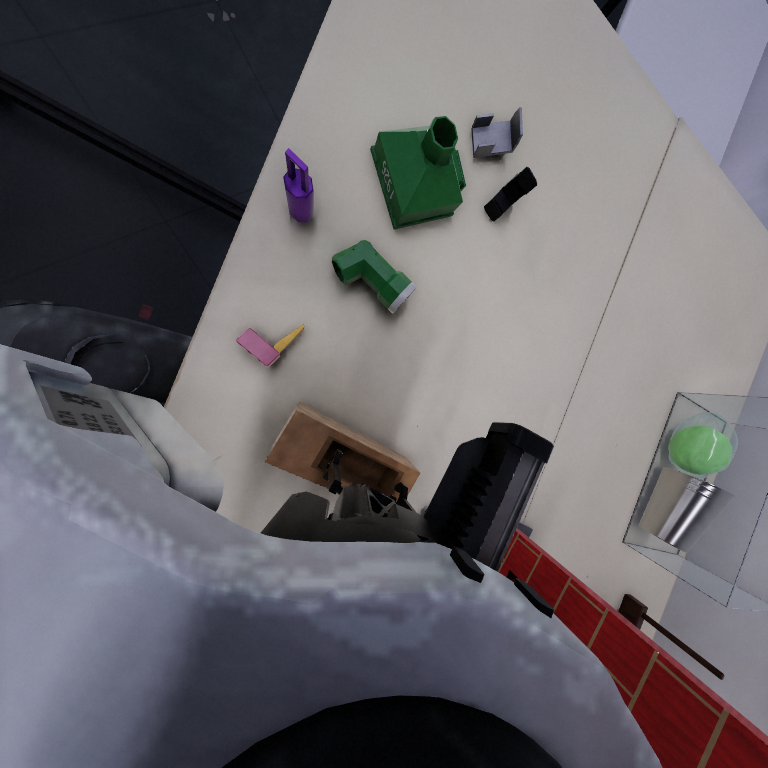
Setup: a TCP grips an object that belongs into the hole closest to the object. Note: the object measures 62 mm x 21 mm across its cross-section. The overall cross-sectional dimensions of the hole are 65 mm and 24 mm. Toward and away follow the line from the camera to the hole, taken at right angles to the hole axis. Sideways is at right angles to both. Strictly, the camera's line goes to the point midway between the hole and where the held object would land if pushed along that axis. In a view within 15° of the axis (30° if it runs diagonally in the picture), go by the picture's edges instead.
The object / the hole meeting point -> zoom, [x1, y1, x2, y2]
[290, 370, 440, 520]
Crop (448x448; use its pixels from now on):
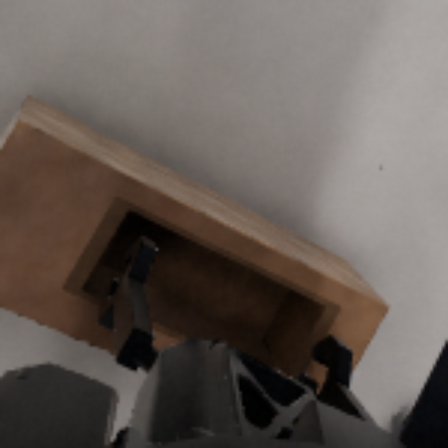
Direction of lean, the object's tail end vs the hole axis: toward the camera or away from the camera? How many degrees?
Toward, 9 degrees
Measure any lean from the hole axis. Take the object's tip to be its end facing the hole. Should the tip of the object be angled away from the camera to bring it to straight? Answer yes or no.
no
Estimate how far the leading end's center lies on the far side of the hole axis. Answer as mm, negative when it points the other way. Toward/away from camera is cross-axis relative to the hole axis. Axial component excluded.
3.6
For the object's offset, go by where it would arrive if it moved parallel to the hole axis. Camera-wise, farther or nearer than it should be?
Farther
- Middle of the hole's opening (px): (210, 298)
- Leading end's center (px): (221, 318)
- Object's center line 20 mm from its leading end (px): (234, 345)
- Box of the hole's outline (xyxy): [80, 209, 326, 380]
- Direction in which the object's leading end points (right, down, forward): [-0.24, 0.05, 0.97]
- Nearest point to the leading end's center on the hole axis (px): (214, 308)
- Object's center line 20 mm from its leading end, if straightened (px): (238, 358)
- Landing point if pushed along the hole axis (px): (216, 308)
